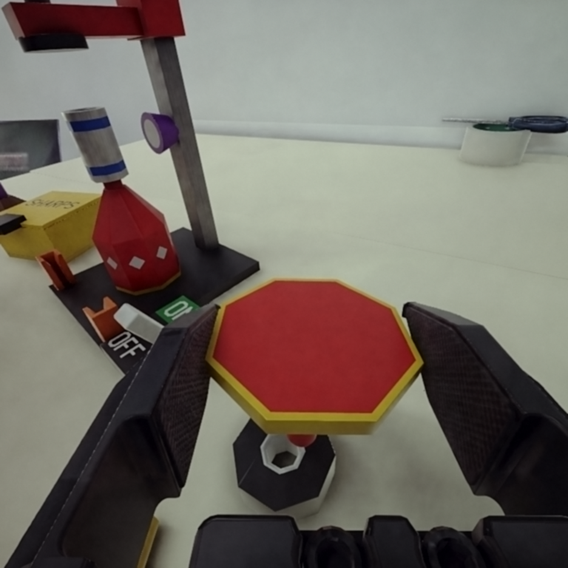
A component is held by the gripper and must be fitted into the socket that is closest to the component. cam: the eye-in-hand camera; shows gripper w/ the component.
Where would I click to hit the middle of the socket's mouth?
[282, 449]

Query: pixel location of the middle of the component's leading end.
[300, 434]

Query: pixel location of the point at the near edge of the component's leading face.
[302, 448]

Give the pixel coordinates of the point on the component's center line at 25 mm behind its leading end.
[304, 397]

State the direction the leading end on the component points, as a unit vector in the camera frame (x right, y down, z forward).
[-0.03, 0.84, 0.55]

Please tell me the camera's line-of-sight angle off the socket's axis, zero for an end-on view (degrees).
25 degrees

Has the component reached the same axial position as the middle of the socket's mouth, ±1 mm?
No

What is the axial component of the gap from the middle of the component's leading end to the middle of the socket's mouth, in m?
0.0140 m

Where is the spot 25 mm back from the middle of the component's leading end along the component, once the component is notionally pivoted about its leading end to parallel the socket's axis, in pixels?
[298, 401]

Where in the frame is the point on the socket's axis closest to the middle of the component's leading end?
[280, 433]

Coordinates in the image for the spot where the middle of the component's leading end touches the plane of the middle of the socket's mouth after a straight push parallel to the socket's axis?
[301, 450]

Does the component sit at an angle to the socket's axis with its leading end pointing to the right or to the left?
Left

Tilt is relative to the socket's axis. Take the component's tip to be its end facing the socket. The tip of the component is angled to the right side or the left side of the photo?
It is angled to the left side.

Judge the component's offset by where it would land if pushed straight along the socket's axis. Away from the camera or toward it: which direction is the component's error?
Toward the camera.

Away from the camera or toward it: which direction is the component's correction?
Away from the camera.

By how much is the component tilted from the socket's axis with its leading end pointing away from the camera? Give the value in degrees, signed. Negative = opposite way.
-3
